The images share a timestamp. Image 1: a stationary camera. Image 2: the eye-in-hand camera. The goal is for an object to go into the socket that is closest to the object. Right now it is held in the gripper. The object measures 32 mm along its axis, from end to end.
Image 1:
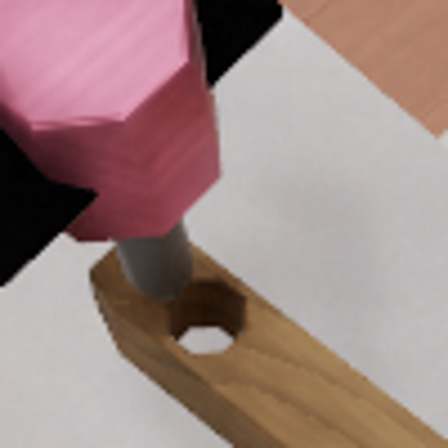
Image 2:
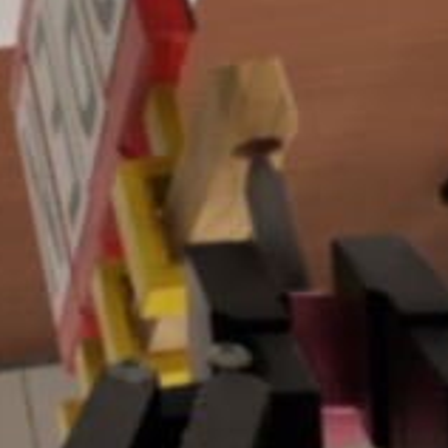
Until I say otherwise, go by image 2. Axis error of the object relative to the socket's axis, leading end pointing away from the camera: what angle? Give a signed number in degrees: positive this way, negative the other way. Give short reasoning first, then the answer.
If it were straight, the object would be seen about 72° from end-on
It's seen about 64° from end-on
Its tail end leans 72 - 64 = 8° closer to the camera, so its leading end points farther from the camera
Answer: 8

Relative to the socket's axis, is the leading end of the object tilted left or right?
right

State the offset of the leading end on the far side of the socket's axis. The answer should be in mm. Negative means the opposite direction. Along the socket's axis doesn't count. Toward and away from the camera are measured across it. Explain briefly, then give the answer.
Image 2: leading end at (258, 157), socket at (256, 148)
Image 1: leading end at (169, 289), socket at (206, 316)
Let g be the gap along the axis, d the offset away from image 2's camera, and s the offset to the right in image 2
s ≈ -0.1 mm
In image 2 it looks 1.1 mm out along the axis: 0.95 g + 0.32 d = 1.1
In image 1 it looks -2.9 mm across the axis (right is positive): 0.91 d + 0.42 s = -2.9
Solving: g = 2.2 mm, d = -3.1 mm
Answer: -3.1
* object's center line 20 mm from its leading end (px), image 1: (119, 151)
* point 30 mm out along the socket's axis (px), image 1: (211, 97)
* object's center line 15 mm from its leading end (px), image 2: (285, 278)
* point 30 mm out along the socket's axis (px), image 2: (333, 406)
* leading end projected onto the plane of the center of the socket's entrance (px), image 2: (253, 140)
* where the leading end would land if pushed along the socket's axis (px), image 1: (170, 302)
